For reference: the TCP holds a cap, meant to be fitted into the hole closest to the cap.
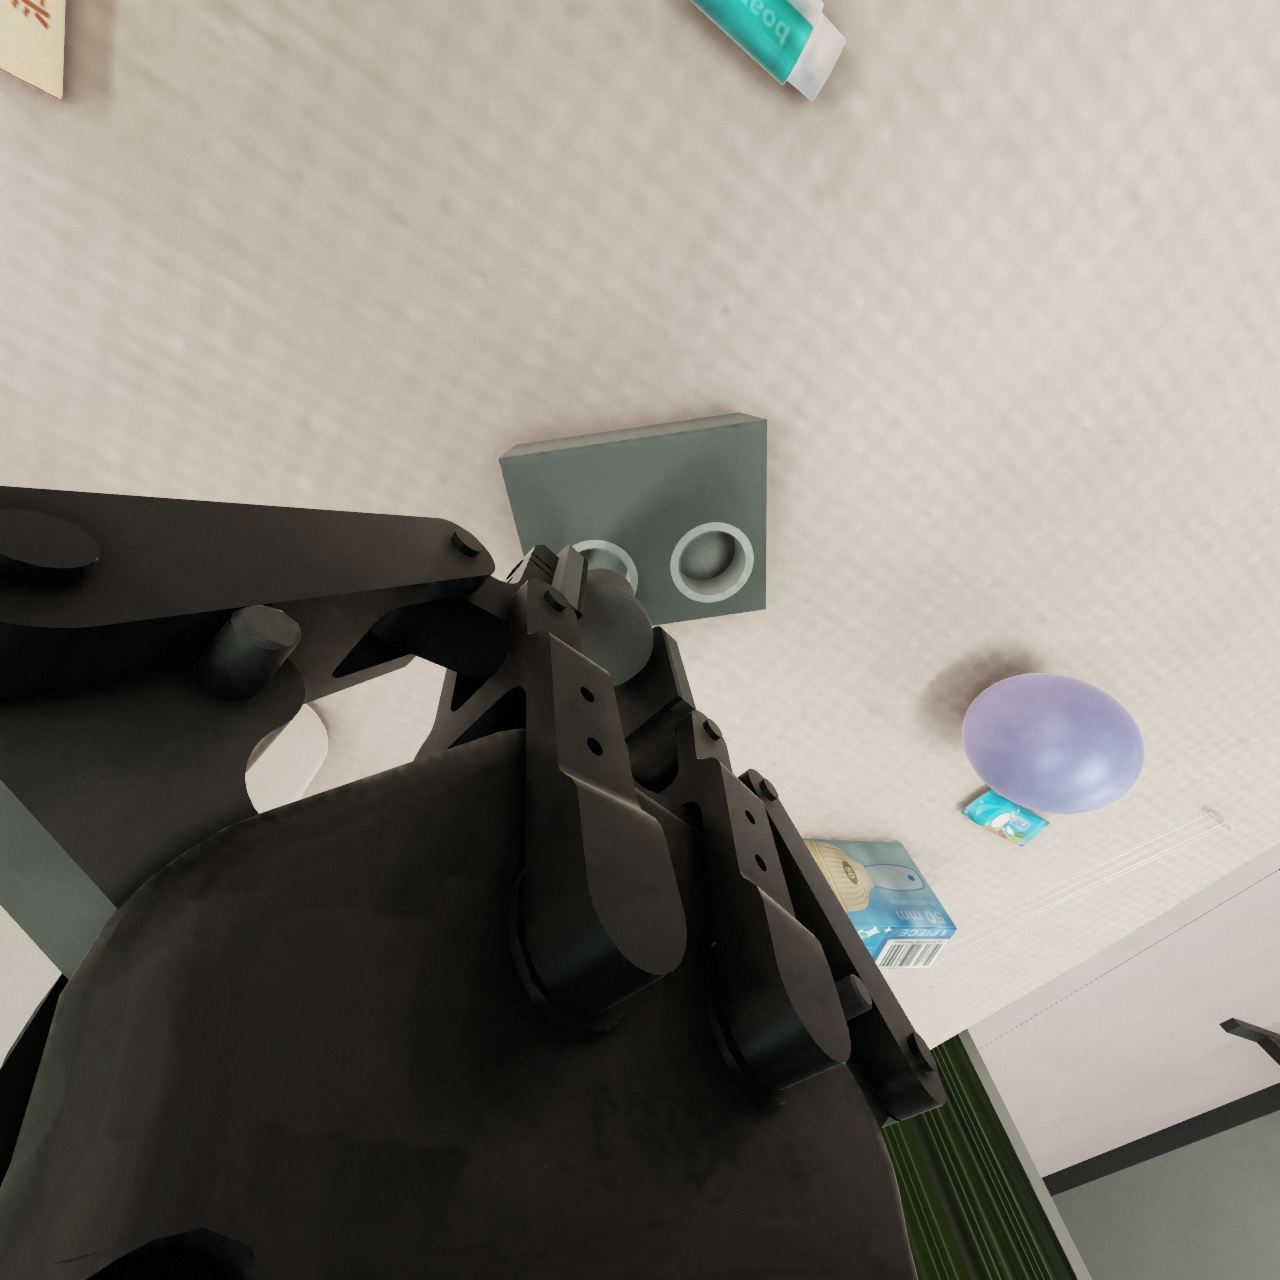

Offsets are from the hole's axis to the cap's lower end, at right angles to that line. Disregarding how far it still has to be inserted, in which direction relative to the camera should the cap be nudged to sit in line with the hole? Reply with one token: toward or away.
away
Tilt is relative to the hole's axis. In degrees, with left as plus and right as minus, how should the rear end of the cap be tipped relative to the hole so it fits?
-3°
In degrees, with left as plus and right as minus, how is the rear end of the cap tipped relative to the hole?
+3°
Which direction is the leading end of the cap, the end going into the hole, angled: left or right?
right
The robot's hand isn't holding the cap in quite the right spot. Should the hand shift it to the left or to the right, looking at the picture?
It should shift it to the left.
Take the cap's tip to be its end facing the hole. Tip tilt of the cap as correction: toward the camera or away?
As correction, the tip should be tilted 2° away from the camera.
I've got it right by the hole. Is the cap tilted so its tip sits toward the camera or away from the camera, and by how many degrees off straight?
Tip toward the camera, 2°
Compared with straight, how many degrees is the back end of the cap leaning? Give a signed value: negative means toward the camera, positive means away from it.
+2°
